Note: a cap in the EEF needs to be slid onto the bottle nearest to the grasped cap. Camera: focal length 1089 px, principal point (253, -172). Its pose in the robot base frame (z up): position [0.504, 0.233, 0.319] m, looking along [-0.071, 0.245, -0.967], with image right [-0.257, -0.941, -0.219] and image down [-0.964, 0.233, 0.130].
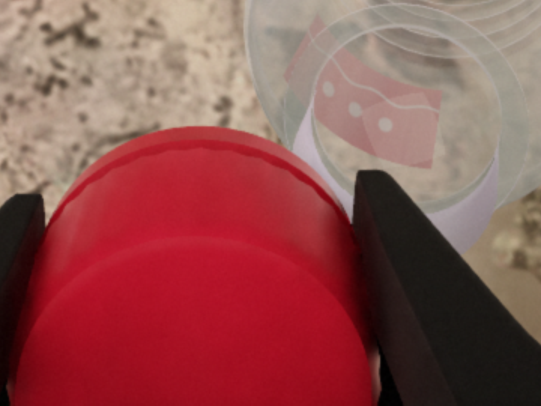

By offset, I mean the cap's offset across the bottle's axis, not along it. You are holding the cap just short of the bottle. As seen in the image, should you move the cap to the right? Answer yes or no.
Yes
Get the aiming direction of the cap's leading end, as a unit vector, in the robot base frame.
[0.10, 0.22, -0.97]
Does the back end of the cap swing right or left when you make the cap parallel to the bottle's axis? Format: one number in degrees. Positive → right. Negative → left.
-14
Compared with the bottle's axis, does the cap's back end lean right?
yes
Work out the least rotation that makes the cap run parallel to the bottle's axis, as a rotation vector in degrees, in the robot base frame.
[-13, 6, 0]
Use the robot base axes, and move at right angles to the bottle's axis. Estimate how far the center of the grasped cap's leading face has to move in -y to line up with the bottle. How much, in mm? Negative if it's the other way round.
15
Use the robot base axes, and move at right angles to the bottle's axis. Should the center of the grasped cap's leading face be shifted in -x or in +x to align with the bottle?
-x
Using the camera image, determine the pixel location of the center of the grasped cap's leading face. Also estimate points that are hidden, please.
(200, 276)
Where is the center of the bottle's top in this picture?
(392, 176)
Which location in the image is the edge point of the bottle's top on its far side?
(358, 265)
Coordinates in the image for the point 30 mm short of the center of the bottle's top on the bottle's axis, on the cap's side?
(361, 315)
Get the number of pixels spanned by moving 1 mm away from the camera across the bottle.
7.7
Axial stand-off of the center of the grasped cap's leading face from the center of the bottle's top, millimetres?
29 mm
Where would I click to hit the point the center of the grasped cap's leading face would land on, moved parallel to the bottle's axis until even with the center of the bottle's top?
(261, 154)
